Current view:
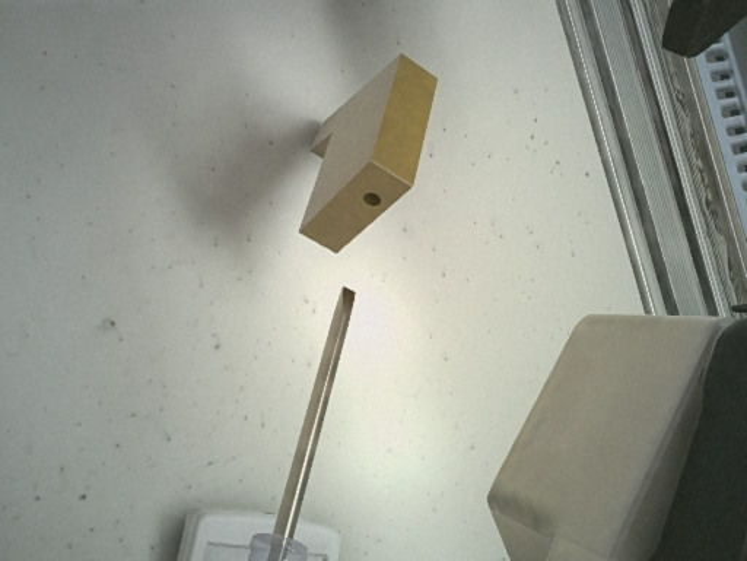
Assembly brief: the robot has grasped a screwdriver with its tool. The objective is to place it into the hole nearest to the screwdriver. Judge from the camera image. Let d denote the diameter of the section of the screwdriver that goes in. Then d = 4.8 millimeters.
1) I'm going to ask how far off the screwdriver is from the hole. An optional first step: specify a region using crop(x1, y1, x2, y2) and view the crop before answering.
crop(210, 130, 510, 430)
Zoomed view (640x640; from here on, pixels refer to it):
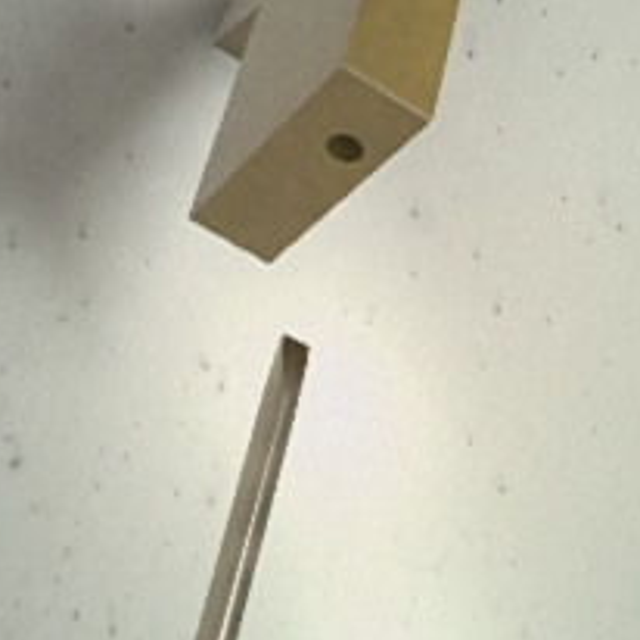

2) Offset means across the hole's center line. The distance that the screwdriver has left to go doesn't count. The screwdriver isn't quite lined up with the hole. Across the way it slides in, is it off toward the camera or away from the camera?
away

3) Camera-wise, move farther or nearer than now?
Nearer

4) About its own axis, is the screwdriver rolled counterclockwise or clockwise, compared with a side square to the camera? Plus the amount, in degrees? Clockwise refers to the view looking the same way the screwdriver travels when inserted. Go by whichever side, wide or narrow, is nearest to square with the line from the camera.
Unclear from this view: somewhere between 48.0° clockwise and 16.0° clockwise. A closer look or another angle would help.

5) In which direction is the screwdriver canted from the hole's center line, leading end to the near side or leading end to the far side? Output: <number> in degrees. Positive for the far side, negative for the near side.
-0.2

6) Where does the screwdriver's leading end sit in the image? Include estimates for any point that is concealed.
(295, 340)

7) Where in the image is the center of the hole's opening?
(345, 148)

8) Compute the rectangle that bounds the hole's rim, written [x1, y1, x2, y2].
[325, 134, 364, 162]

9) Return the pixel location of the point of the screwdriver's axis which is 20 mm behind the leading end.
(261, 469)

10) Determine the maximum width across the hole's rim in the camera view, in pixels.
40

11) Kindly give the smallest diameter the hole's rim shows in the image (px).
27

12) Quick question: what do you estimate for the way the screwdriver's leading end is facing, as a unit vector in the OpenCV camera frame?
[0.20, -0.80, 0.57]

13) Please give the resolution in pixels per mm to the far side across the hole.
4.7

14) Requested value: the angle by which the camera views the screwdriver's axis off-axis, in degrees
56.2

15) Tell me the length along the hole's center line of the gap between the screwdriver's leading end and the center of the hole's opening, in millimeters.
30

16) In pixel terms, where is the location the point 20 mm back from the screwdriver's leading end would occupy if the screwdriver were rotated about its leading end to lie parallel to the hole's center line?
(261, 468)

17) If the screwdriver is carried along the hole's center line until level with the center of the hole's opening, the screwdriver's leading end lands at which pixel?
(340, 174)
